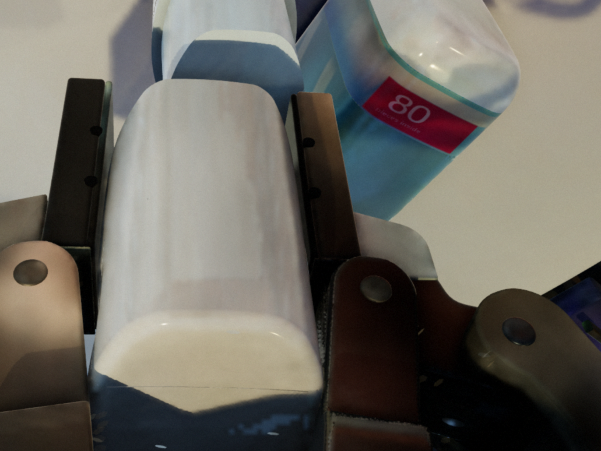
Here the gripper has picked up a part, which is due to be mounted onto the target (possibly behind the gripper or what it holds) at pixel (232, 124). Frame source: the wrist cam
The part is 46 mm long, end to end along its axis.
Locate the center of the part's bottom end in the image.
(199, 191)
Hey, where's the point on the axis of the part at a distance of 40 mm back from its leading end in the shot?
(202, 401)
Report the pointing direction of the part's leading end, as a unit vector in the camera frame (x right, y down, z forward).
[-0.05, -0.67, 0.74]
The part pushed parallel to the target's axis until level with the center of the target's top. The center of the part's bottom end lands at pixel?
(196, 124)
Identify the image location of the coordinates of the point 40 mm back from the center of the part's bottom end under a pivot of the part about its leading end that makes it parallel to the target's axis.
(211, 401)
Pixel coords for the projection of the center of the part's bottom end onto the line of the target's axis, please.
(239, 190)
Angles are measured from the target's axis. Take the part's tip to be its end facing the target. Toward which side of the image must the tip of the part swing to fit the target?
Left
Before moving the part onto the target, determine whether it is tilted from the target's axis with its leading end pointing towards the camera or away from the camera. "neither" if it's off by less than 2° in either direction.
neither
